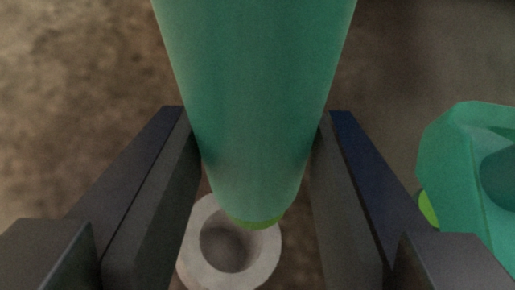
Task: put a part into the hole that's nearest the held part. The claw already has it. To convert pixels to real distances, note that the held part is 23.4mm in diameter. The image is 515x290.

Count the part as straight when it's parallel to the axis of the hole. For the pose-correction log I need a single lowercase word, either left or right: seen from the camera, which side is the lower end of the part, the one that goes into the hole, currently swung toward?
right
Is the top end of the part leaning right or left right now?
Left
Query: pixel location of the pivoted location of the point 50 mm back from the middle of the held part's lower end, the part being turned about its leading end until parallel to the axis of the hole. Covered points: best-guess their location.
(309, 130)
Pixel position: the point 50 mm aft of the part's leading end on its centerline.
(254, 122)
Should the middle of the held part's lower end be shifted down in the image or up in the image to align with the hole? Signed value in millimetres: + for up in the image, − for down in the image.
-6.6
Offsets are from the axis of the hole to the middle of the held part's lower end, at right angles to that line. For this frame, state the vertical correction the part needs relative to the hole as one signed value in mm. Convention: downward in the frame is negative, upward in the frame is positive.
-6.6 mm
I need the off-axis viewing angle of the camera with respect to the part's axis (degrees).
17 deg
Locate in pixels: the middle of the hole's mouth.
(231, 239)
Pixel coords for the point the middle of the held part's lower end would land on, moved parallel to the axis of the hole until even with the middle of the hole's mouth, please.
(236, 222)
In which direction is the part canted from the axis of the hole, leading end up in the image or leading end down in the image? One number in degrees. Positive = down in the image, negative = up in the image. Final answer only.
1
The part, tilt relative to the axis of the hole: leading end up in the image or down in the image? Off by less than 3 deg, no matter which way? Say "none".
none
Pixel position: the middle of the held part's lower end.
(255, 198)
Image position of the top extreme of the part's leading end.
(255, 167)
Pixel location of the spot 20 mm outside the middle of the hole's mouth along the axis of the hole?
(241, 229)
